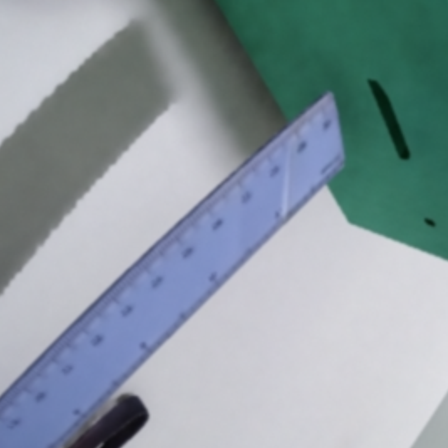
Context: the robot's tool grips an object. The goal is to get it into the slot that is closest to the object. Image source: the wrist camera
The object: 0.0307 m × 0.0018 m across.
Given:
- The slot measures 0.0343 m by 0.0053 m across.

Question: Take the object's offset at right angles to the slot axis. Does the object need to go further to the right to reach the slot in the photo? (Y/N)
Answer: Y

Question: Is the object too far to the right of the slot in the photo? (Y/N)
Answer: N

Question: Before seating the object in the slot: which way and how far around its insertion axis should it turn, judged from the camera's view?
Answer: counterclockwise 11°

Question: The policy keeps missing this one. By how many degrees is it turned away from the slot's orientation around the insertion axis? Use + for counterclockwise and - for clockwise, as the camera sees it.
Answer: -11°

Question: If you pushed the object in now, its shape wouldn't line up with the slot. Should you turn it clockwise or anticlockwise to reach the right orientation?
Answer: Turn it anticlockwise.

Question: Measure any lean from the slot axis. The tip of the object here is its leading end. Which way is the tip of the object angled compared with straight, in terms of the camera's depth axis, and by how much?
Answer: Away from the camera, 2°

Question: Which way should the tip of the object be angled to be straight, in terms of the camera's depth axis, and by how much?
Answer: Toward the camera, 2°

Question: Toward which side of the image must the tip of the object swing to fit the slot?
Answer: Left

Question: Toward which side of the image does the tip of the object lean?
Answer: Right

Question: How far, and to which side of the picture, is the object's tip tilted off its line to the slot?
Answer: 9° to the right
